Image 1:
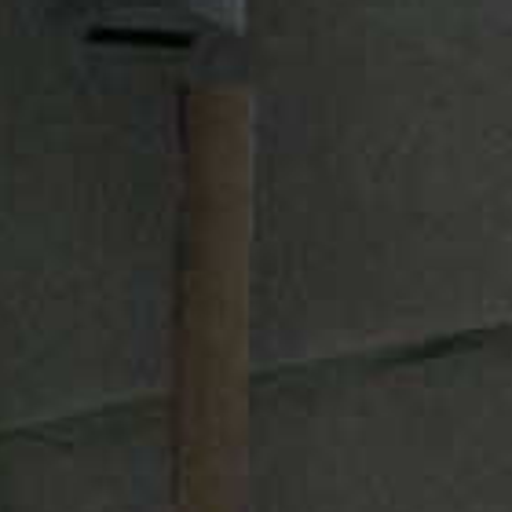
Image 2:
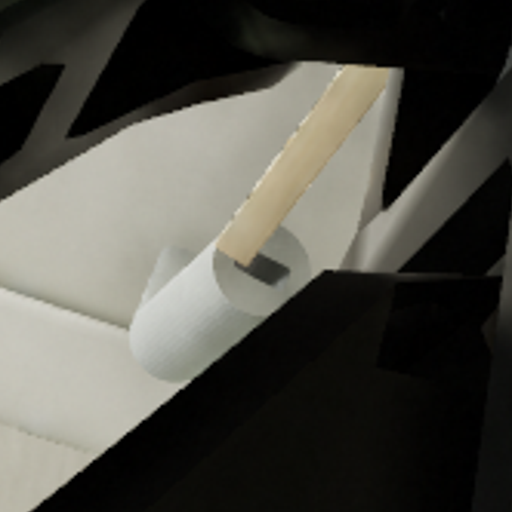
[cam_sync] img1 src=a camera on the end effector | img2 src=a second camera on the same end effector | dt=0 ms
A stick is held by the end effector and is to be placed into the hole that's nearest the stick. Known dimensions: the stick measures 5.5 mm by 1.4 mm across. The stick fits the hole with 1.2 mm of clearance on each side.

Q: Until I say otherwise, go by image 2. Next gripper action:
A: Swing the stick's rear end 12° down in the image, pivoting on its leading end. Turn it 6° counterclockwise, as seen from its rear end. Shift the stick 6 mm right. Then guide it straight in.
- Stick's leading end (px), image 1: (216, 83)
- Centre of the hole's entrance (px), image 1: (140, 37)
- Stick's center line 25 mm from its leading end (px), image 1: (208, 410)
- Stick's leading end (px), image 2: (232, 252)
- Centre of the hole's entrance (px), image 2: (262, 268)
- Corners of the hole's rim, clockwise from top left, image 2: (243, 243), (292, 270), (281, 292), (232, 265)
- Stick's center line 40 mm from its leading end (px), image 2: (343, 105)
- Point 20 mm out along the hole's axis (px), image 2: (309, 230)
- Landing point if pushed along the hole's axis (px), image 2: (224, 259)
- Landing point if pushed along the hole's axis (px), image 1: (217, 36)
